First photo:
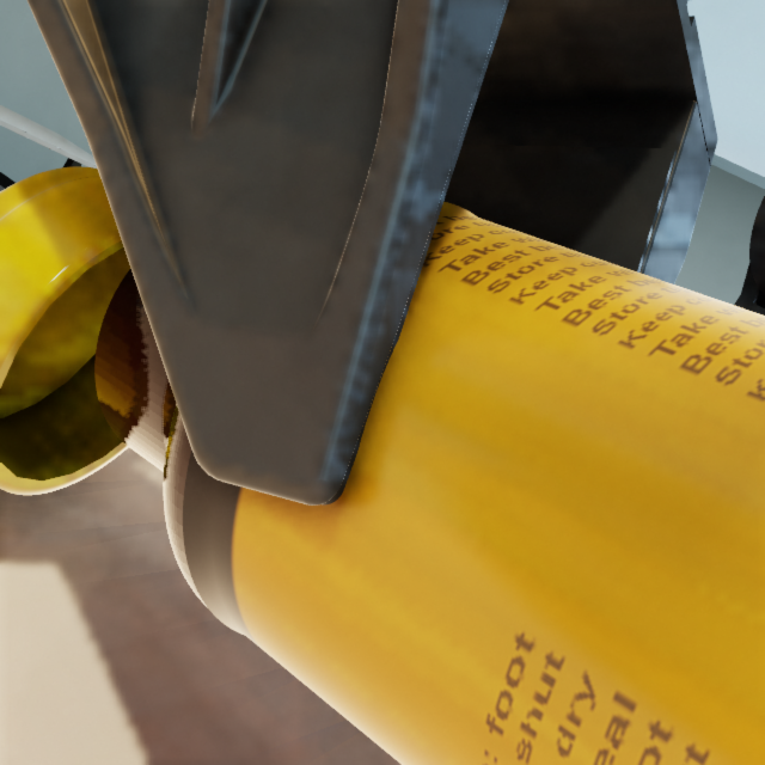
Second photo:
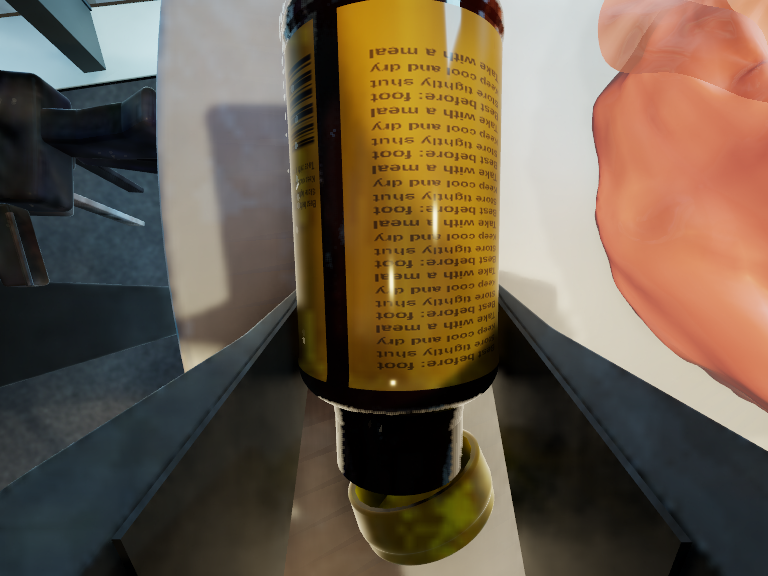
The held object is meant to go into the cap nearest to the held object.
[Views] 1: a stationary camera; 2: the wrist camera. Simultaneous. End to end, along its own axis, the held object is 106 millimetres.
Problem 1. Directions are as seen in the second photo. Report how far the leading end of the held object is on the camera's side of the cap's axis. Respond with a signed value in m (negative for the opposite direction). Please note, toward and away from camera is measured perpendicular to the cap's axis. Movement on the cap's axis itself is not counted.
0.0091

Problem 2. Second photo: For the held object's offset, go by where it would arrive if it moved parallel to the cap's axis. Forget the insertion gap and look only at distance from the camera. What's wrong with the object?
Too close to the camera.

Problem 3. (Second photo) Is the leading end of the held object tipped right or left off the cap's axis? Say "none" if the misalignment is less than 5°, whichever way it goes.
left

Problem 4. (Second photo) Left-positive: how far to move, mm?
-2.3 mm

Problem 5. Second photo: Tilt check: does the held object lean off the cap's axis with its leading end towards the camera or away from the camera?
away

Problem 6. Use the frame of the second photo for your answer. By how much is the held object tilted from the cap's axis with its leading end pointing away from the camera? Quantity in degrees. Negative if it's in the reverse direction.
8

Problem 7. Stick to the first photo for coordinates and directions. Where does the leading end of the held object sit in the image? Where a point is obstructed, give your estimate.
(213, 340)

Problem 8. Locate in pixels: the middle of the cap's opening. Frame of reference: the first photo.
(113, 362)

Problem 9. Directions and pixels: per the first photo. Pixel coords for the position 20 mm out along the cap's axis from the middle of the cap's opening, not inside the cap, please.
(235, 453)

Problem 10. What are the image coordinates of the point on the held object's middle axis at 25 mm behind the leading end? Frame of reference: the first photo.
(357, 421)

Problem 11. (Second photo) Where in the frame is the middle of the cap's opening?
(412, 463)

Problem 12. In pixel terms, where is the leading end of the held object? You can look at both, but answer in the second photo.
(399, 453)

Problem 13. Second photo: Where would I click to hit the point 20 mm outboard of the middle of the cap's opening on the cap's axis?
(387, 400)

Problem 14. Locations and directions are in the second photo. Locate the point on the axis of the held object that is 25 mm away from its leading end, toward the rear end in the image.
(397, 362)

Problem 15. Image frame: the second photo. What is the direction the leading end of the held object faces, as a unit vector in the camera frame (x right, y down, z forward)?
[0.02, 0.99, 0.12]

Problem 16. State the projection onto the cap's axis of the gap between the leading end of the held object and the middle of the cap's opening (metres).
0.0087

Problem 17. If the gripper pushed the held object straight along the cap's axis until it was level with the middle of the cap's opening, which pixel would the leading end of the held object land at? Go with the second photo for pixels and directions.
(411, 483)

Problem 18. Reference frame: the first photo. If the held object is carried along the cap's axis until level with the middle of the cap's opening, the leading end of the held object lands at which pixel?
(161, 303)

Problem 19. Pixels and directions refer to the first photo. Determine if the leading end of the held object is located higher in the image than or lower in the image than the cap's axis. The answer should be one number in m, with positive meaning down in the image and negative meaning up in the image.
-0.0094

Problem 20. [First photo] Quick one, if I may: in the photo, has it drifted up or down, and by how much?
Up, 9.4 mm
